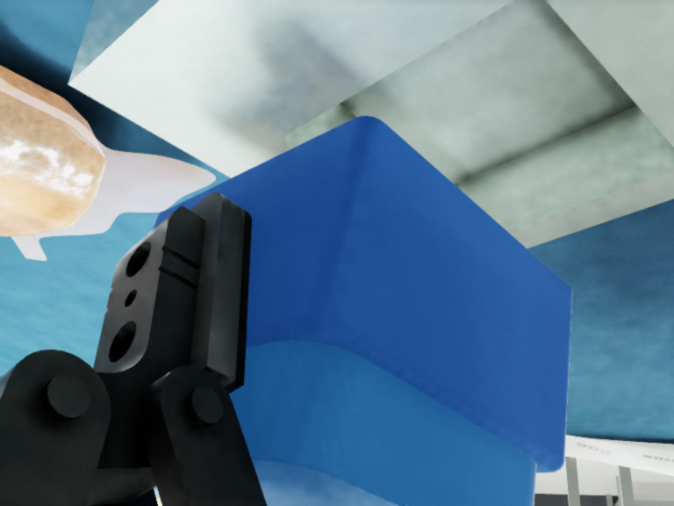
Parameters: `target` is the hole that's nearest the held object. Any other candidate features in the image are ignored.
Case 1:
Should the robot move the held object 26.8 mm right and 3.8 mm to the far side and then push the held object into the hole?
No. Swing the held object's back end 8 degrees right, pivoting on its leading end. Then make that move, and push it straight in.
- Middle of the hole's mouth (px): (483, 151)
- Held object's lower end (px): (359, 253)
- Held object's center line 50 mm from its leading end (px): (307, 492)
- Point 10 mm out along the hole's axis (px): (484, 187)
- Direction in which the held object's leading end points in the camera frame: [0.20, -0.85, 0.49]
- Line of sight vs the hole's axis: 53 degrees
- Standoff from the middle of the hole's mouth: 29.3 mm
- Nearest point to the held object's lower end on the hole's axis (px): (487, 263)
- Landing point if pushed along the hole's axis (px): (366, 142)
